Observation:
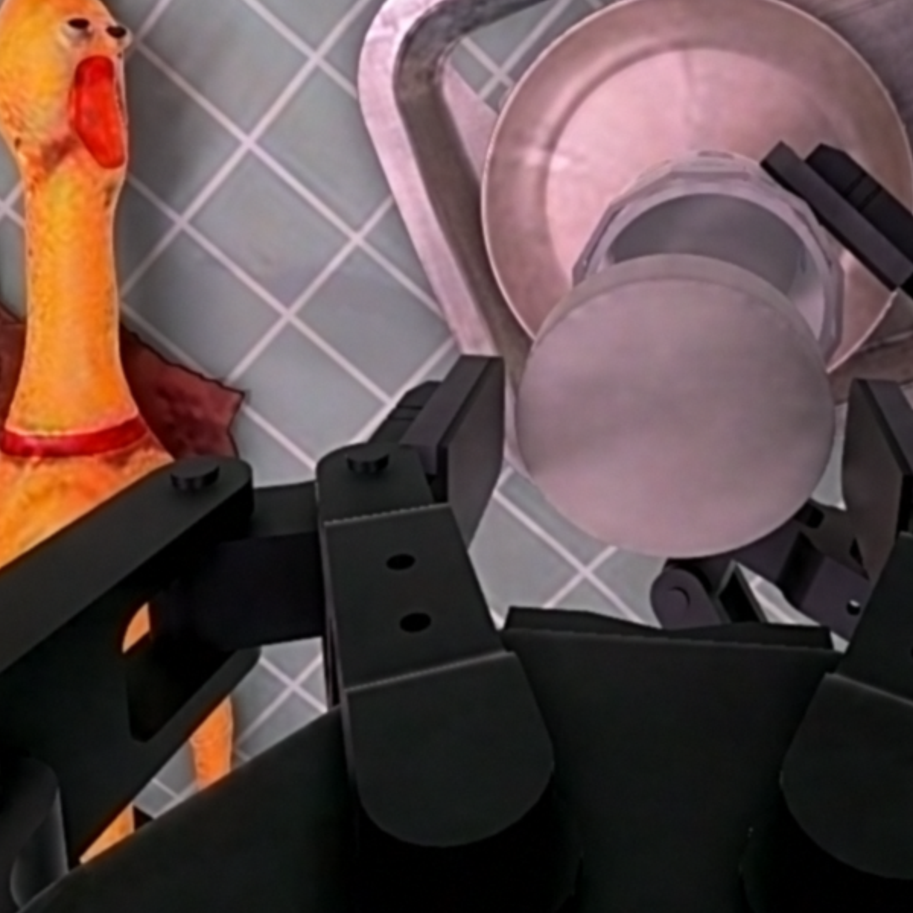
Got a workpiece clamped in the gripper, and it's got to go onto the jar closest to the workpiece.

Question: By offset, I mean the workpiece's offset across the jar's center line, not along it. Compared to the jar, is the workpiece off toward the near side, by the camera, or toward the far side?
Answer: Toward the far side, 14.6 mm.
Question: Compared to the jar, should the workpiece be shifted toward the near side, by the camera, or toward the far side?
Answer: Toward the near side, 14.6 mm.
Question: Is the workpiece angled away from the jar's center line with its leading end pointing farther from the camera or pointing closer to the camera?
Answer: Closer
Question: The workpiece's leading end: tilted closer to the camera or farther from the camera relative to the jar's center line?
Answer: Closer
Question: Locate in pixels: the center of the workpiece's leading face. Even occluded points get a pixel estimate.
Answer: [685, 399]
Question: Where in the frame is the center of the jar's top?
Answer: [707, 307]
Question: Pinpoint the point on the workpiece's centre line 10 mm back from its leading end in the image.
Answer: [684, 430]
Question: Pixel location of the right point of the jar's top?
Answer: [835, 304]
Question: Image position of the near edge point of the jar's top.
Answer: [704, 181]
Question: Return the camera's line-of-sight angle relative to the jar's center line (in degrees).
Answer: 17.1
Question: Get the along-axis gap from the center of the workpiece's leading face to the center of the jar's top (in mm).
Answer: 7.0
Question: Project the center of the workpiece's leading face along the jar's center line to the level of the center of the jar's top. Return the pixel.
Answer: [685, 384]
